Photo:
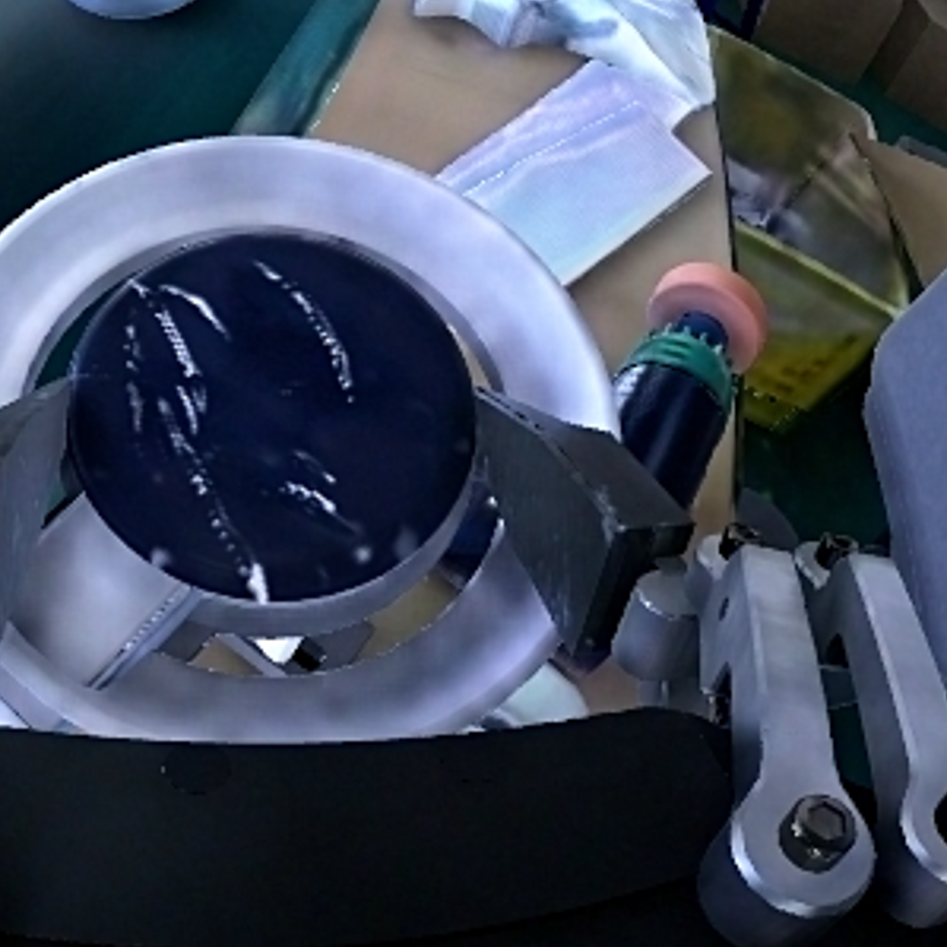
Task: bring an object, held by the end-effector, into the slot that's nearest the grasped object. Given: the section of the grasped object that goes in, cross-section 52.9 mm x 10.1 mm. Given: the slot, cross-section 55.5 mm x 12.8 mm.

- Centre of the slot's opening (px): (272, 627)
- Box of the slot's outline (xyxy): [215, 580, 329, 674]

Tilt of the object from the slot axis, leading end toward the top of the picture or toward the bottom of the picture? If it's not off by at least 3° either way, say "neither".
neither
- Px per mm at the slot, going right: 2.2
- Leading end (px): (241, 619)

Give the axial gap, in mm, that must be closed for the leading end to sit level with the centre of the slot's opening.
Unclear from nearly end-on: probably 10 to 45 mm. A look from the side would settle it.

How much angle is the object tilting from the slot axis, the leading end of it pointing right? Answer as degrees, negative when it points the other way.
-1

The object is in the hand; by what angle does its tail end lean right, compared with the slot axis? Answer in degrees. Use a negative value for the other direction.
1
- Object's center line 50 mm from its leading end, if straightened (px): (242, 595)

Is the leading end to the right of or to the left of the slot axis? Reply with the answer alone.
Left

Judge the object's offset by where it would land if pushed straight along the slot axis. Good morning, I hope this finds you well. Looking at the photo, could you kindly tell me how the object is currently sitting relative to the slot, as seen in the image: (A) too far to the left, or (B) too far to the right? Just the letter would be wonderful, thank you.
A
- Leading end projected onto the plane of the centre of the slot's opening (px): (240, 628)

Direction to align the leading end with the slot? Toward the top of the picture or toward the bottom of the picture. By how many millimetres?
Up, 0.3 mm
